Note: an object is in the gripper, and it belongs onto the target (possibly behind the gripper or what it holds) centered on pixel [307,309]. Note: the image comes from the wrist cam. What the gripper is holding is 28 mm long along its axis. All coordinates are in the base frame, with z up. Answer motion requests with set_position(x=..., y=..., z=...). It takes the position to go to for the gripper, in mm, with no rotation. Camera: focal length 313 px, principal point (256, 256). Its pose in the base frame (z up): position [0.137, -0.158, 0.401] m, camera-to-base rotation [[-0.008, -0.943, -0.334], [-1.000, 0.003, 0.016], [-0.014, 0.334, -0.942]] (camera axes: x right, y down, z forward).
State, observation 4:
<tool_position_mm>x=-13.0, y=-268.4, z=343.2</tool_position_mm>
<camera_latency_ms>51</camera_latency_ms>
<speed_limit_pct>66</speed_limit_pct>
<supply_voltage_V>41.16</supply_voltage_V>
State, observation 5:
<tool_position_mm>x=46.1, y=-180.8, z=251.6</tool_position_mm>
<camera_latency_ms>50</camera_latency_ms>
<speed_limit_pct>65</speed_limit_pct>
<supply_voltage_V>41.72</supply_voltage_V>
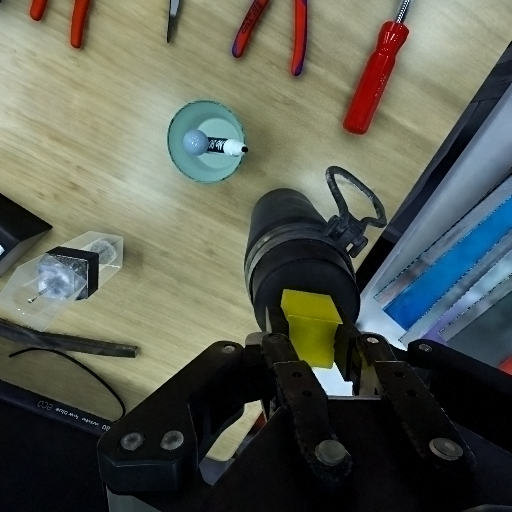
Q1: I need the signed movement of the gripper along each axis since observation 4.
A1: x=59.1, y=87.6, z=-91.6
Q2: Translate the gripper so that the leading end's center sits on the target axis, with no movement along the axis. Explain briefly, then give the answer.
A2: Now at x=46.1, y=-180.8, z=251.6
Move by x=-3.2, y=-4.3, z=0.0
x: 46.1 - 3.2 = 42.9
y: -180.8 - 4.3 = -185.1
z: 251.6 + 0.0 = 251.6
Final answer: set_position(x=42.9, y=-185.1, z=251.6)
